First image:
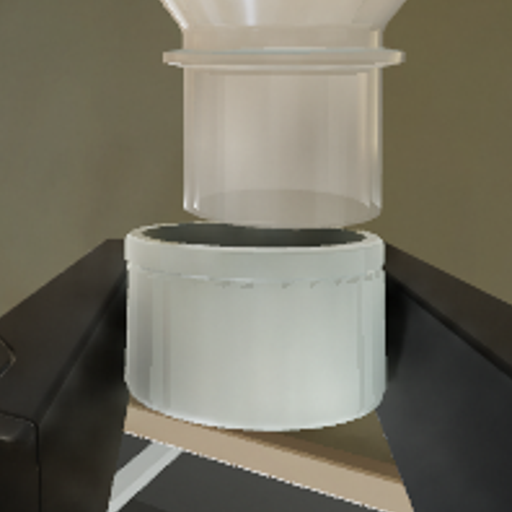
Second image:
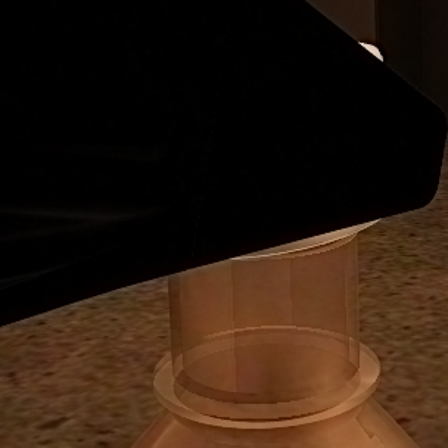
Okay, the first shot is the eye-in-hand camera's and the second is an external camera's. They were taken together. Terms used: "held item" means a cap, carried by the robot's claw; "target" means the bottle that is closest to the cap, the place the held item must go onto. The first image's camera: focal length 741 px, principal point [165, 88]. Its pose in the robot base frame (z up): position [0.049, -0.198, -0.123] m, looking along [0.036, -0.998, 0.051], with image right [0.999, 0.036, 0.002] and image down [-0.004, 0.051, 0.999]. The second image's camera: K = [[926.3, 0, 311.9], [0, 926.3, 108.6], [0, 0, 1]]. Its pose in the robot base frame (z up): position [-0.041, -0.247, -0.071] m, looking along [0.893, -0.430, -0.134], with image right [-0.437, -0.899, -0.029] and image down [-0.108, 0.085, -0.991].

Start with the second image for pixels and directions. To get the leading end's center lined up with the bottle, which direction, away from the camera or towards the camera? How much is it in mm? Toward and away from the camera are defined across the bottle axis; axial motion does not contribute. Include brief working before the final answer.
The second image: leading end at [272, 211], bottle at [262, 231]
The first image: leading end at [252, 233], bottle at [280, 205]
Let g be the gap along the axis, d the offset away from the second image's camera, and s the offset to the right in the second image
s ≈ 1.4 mm
In the second image it looks 2.5 mm out along the axis: 0.97 g + 0.26 d = 2.5
In the first image it looks -3.6 mm across the axis (right is positive): 0.83 d - 0.55 s = -3.6
Solving: g = 3.5 mm, d = -3.4 mm
Final answer: away, 3.4 mm
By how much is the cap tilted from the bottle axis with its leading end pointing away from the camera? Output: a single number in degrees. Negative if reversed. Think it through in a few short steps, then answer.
If it were straight, the cap would be seen about 76° from end-on
It's seen about 73° from end-on
Its tail end leans 76 - 73 = 3° towards the camera, so its leading end points away from the camera
Final answer: 3
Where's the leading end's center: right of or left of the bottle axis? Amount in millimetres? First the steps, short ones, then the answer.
Leading end at [272, 211], bottle at [262, 231]
Gap along the axis ≈ 3.5 mm
Pushed straight on, it lands at [273, 238]
Its miss has a component of 11.2 px right
Scale that way ≈ 7.8 px/mm
Offset = 11.2 / 7.8 = 1.4 mm
Final answer: right, 1.4 mm
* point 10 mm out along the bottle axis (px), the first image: [280, 283]
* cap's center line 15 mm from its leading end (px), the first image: [252, 353]
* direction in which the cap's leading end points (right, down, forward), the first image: [0.01, -1.00, 0.08]
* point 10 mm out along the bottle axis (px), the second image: [259, 156]
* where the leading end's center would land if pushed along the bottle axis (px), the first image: [252, 206]
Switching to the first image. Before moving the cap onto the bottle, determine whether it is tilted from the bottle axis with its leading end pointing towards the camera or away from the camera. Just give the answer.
away
